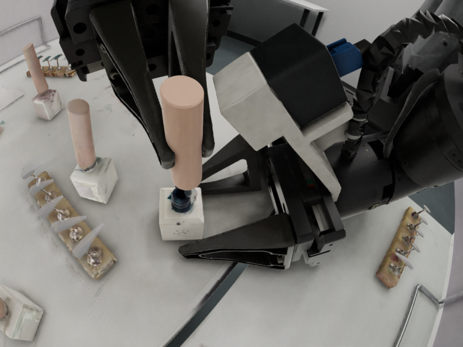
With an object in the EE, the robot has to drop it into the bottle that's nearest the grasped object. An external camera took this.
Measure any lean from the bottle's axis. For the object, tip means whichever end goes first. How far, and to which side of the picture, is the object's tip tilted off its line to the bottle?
3.3° to the right

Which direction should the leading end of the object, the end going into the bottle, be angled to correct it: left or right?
left

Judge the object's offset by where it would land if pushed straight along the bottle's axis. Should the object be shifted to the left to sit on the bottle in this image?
Yes

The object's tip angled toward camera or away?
away

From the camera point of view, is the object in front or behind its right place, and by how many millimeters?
In front, 2.7 mm
